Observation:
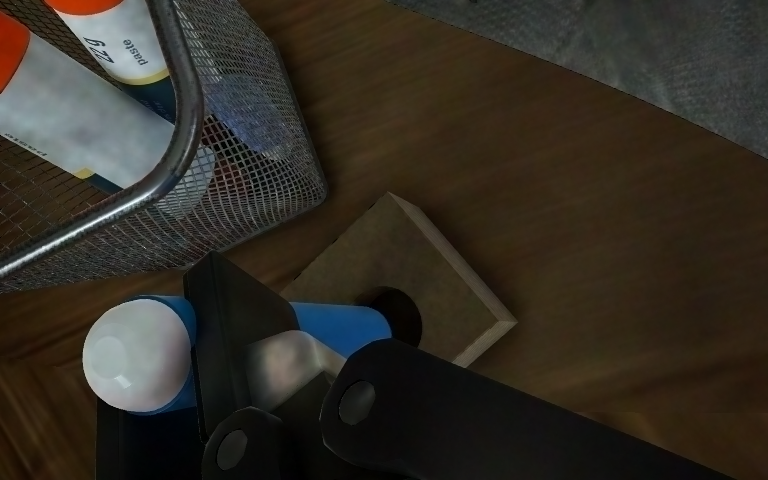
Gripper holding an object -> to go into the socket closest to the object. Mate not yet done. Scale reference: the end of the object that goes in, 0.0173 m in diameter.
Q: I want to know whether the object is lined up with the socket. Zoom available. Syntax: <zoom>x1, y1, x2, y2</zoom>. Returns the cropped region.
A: <zoom>270, 270, 460, 460</zoom>
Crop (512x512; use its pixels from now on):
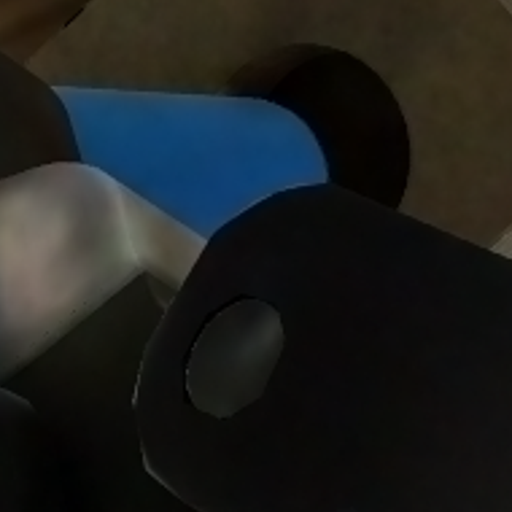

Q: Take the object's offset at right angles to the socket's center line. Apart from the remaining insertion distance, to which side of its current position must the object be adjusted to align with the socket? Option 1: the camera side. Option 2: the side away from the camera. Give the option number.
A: 1

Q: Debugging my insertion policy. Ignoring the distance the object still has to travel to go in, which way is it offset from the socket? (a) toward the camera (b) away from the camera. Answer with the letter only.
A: b

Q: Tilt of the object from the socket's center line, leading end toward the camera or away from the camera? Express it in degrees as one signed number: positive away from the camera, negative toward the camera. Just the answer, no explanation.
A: 0

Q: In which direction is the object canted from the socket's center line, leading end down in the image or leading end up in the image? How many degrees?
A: Up, 1°

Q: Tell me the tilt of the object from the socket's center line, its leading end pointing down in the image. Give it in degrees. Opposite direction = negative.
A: -1

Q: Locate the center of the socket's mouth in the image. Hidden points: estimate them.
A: (303, 154)

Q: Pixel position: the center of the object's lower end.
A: (248, 182)

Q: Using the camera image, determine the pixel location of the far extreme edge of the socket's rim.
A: (200, 156)

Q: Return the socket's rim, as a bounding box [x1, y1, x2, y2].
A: [200, 44, 409, 267]

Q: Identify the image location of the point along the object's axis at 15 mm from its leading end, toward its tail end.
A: (194, 187)

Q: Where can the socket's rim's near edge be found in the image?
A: (410, 152)

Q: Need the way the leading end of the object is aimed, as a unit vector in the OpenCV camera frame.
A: [0.32, 0.09, 0.94]

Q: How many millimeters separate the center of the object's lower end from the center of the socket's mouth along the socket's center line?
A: 4.1 mm

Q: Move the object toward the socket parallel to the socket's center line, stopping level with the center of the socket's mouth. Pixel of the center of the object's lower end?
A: (262, 182)
